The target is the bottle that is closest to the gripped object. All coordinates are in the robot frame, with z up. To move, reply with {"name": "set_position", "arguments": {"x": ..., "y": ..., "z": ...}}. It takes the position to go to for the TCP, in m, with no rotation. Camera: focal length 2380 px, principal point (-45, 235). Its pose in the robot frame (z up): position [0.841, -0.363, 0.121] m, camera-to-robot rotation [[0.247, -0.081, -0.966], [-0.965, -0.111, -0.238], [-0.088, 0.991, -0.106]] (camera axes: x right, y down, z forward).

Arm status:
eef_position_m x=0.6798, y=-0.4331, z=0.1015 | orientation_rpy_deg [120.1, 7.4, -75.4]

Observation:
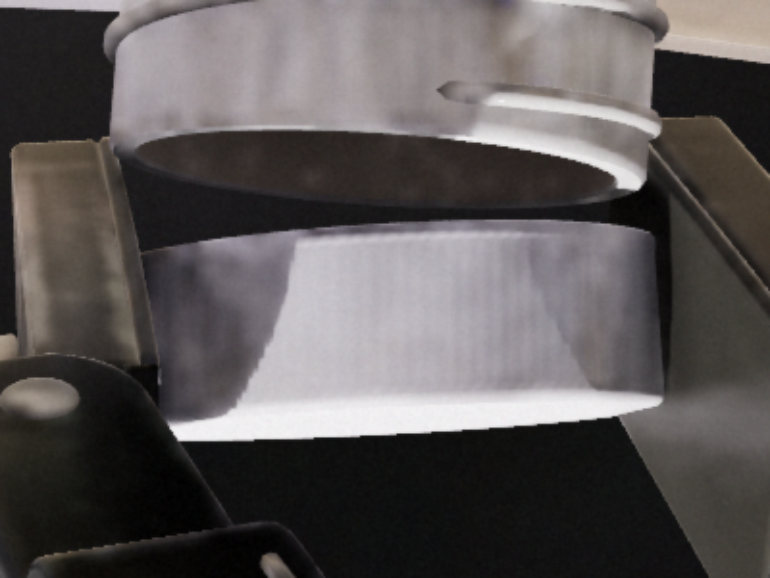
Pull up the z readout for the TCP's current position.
0.1015 m
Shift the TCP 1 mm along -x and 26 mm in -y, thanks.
{"name": "set_position", "arguments": {"x": 0.6788, "y": -0.4591, "z": 0.1015}}
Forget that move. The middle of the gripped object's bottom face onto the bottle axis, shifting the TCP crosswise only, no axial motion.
{"name": "set_position", "arguments": {"x": 0.6916, "y": -0.4278, "z": 0.1015}}
